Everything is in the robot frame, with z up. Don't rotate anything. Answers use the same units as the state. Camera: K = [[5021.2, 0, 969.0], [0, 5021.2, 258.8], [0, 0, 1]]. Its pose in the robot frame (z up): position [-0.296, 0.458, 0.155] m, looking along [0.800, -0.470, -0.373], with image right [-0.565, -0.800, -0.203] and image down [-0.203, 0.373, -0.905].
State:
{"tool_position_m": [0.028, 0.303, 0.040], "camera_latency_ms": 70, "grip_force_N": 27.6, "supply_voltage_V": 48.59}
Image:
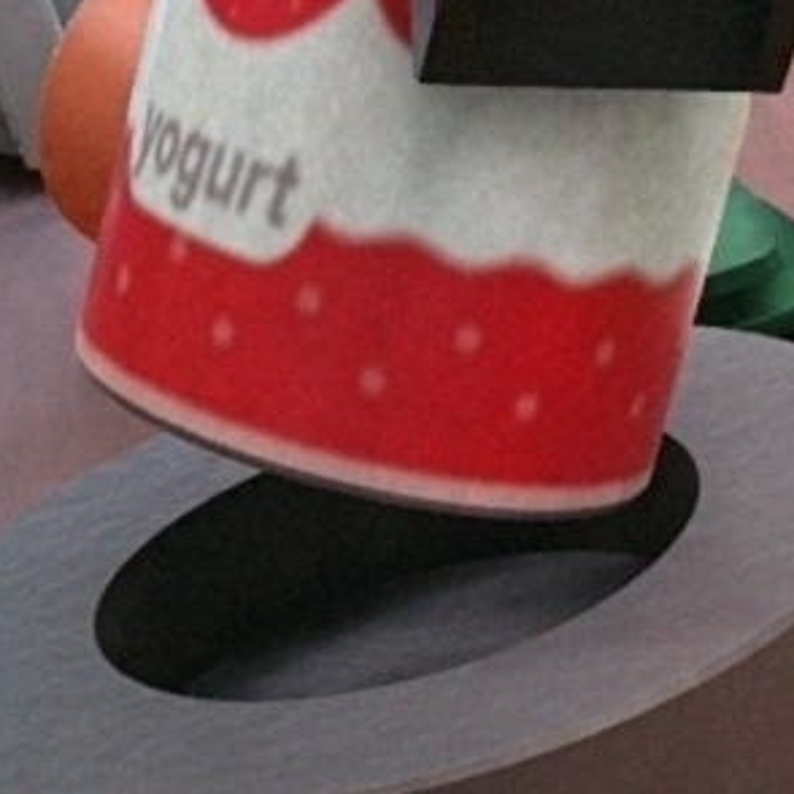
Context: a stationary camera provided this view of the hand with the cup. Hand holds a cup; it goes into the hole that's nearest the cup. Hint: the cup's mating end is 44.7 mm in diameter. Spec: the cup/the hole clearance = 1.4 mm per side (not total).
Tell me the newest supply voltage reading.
48.59 V

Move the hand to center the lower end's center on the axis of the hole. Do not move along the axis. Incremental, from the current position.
[0.000, 0.000, 0.000]

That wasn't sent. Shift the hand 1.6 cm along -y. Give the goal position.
[0.028, 0.287, 0.040]
